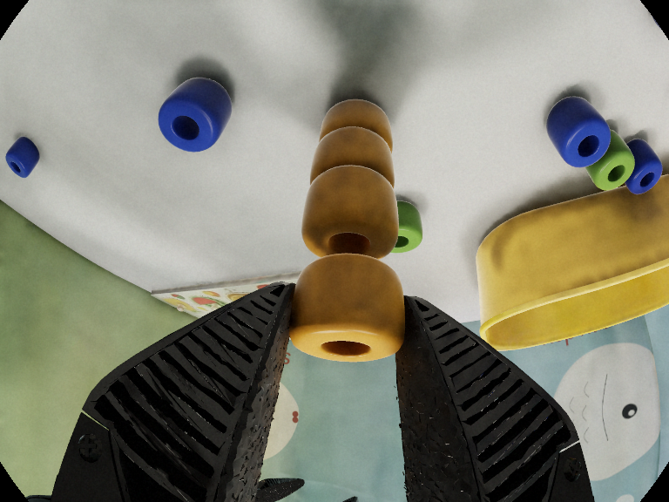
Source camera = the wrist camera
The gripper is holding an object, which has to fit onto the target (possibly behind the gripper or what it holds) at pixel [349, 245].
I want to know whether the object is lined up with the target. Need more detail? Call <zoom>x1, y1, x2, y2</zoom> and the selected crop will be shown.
<zoom>230, 120, 460, 350</zoom>
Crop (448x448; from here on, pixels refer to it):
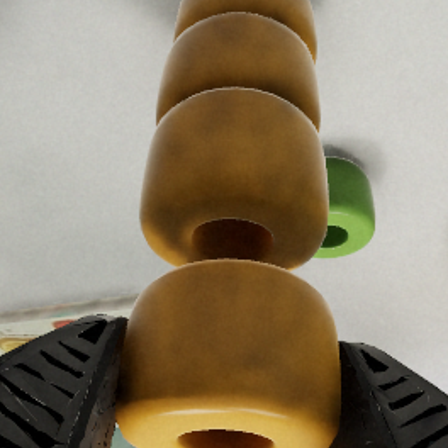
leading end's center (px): (233, 312)
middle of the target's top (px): (232, 243)
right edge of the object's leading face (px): (328, 316)
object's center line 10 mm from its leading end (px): (229, 378)
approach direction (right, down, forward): [0.07, -0.86, 0.50]
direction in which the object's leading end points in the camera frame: [0.08, -0.79, 0.61]
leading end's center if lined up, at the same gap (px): (228, 305)
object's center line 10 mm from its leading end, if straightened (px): (229, 382)
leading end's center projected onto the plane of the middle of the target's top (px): (236, 251)

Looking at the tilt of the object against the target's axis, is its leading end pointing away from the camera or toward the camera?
away

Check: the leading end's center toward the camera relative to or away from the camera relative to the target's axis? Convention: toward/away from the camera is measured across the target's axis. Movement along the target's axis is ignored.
away

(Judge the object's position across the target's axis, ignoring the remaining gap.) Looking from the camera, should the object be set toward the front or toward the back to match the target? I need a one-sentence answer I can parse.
It should be set toward the front.
